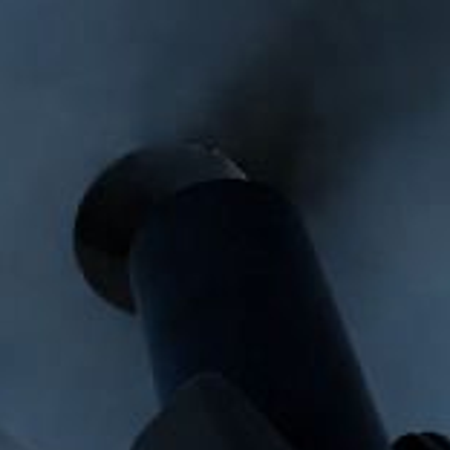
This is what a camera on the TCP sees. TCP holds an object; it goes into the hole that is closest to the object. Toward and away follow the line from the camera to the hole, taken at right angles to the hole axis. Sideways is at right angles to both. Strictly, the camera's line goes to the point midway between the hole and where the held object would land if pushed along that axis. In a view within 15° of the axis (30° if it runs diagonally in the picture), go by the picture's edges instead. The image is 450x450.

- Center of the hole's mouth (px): [167, 231]
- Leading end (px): [218, 254]
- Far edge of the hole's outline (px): [206, 304]
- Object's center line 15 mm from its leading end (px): [249, 356]
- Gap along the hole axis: 8 mm
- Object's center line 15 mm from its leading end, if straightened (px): [260, 329]
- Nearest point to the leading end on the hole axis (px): [185, 268]
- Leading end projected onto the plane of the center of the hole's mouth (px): [198, 218]
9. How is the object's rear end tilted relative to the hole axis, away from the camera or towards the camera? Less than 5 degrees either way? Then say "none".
Away
